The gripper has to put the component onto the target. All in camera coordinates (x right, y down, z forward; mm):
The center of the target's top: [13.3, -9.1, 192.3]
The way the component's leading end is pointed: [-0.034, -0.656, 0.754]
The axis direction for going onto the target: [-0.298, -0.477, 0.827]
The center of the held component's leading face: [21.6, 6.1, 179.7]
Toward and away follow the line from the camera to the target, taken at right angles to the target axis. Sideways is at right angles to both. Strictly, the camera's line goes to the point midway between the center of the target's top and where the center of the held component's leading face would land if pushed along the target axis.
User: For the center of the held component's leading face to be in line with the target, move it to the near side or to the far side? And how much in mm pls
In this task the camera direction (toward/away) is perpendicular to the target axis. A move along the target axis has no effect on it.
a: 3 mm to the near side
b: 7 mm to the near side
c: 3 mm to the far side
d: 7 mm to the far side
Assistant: b

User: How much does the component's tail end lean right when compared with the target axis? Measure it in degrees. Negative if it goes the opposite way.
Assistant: -19

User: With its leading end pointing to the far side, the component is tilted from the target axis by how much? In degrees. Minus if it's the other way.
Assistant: 0
